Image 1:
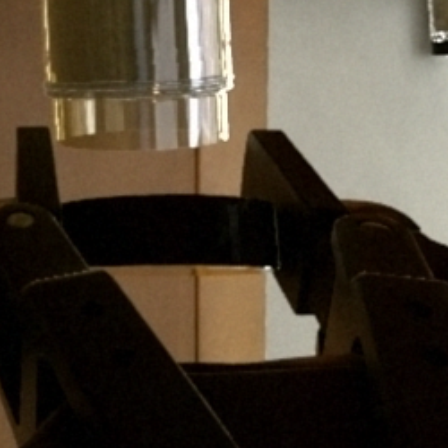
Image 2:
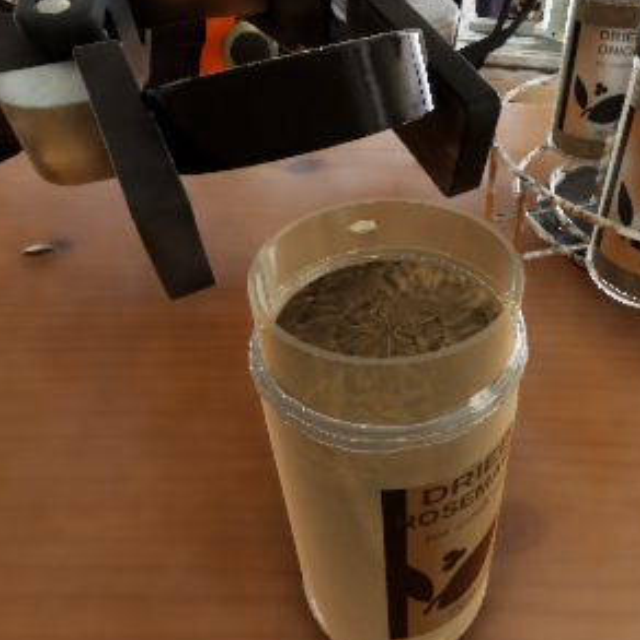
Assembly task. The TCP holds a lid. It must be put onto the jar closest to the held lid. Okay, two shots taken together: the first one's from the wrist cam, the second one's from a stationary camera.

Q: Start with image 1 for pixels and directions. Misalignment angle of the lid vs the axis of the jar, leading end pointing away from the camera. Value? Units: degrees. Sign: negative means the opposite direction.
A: +19

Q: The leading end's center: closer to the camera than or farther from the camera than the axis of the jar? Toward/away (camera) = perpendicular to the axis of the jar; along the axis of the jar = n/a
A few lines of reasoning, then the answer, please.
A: Image 1: leading end at [159, 209], jar at [139, 139]
Image 2: leading end at [306, 134], jar at [387, 265]
Let g be the gap along the axis, d the offset away from image 1's camera, and s the offset to the right in image 1
s ≈ 3.4 mm
In image 1 it looks 14.3 mm out along the axis: 0.99 g - 0.13 d = 14.3
In image 2 it looks -12.9 mm across the axis (right is positive): 0.61 d + 0.79 s = -12.9
Solving: g = 11.1 mm, d = -25.6 mm
=> Closer
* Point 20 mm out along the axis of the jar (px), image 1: [143, 223]
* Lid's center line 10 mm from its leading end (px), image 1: [161, 259]
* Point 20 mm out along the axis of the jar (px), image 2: [383, 139]
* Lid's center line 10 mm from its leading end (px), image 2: [288, 74]
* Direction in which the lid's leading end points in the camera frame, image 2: [0.21, 0.91, 0.35]
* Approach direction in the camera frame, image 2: [-0.01, 0.82, 0.58]
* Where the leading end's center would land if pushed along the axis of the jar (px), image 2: [312, 193]
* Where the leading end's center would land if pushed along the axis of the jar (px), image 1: [156, 154]

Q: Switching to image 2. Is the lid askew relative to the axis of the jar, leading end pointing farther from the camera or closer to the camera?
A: Closer

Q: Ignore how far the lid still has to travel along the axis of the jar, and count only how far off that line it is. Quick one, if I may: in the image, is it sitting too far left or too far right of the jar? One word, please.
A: left

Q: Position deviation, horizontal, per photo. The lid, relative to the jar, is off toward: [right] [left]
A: Left
